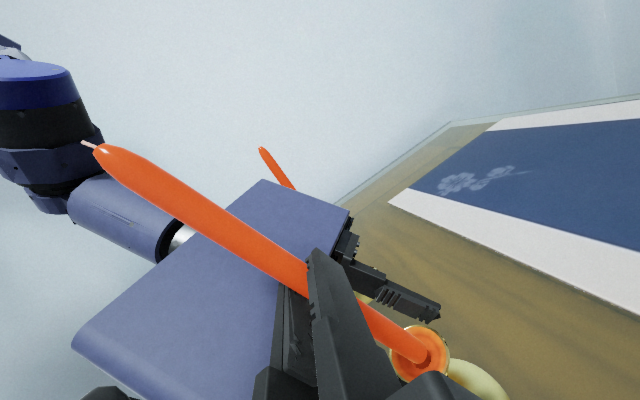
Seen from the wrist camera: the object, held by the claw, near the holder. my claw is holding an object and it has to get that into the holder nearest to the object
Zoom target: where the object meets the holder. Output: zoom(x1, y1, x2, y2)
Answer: zoom(350, 270, 480, 400)
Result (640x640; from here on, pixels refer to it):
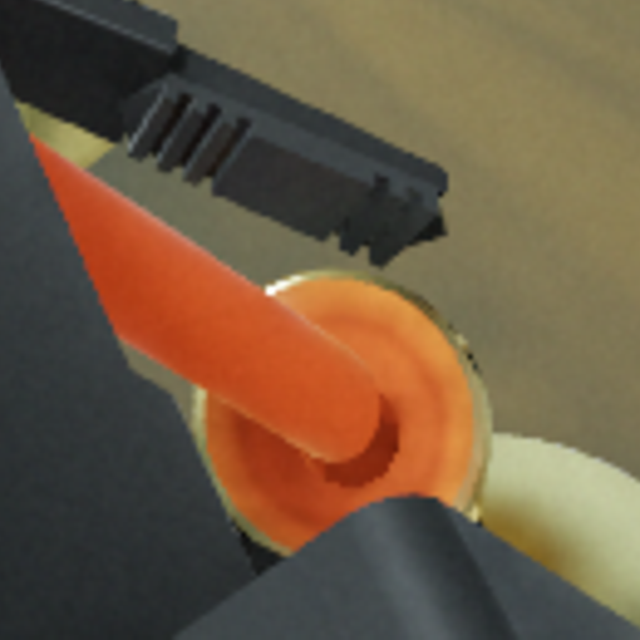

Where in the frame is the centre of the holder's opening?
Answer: [329, 405]

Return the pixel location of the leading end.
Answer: [334, 403]

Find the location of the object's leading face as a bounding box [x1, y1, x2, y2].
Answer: [287, 345, 385, 465]

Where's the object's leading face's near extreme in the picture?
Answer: [370, 452]

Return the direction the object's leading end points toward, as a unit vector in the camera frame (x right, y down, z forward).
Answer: [0.71, 0.60, 0.36]

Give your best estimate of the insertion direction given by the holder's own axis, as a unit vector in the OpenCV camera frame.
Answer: [0.54, 0.79, 0.30]

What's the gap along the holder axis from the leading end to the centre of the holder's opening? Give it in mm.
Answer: 10.6 mm

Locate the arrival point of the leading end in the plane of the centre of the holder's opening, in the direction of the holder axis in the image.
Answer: [373, 458]

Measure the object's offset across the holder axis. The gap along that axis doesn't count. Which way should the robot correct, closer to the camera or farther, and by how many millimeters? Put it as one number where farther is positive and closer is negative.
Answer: +7.4 mm

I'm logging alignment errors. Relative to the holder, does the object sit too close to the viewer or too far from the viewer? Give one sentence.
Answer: It sits too close to the viewer.

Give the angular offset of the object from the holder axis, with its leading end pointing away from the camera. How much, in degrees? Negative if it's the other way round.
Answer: 4

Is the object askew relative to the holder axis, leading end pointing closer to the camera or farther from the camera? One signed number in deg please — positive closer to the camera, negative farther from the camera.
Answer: -4
